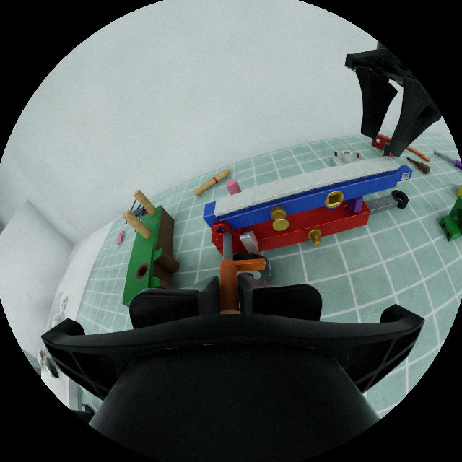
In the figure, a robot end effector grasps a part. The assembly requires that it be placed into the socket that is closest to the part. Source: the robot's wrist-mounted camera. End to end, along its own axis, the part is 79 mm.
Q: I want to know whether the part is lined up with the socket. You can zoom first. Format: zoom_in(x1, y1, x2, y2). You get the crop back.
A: zoom_in(180, 190, 280, 290)
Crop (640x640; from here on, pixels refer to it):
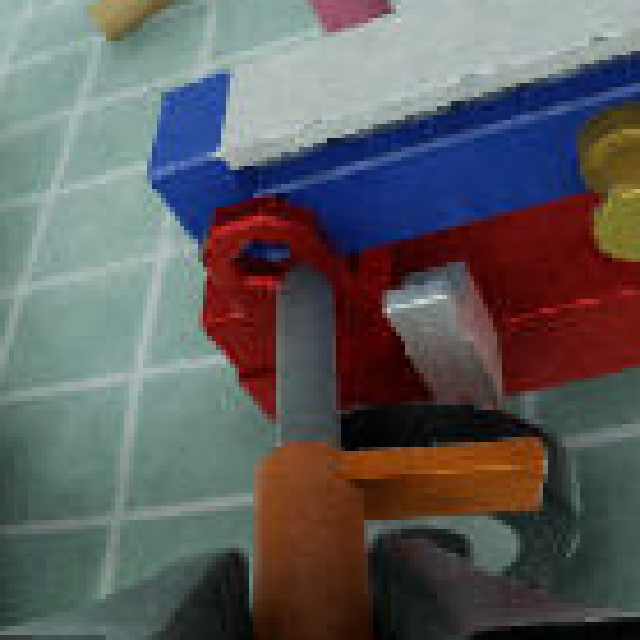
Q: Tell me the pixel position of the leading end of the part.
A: [304, 274]
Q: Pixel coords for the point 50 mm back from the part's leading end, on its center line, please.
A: [311, 558]
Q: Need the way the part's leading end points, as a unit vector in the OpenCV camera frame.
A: [-0.03, -0.66, 0.75]
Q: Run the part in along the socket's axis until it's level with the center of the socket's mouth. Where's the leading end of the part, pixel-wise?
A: [304, 266]
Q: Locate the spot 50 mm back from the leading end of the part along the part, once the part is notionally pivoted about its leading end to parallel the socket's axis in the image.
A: [287, 584]
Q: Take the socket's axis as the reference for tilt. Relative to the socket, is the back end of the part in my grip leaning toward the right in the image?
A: Yes
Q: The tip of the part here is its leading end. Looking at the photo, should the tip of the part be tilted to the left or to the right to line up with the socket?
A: To the right.
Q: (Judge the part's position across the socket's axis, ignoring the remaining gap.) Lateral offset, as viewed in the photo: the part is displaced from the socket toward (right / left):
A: Right
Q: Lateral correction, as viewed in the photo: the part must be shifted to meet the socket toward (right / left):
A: Left
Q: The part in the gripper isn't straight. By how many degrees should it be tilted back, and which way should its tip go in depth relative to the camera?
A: 8°, tip toward the camera
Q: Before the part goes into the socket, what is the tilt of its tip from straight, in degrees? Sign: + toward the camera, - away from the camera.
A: -8°
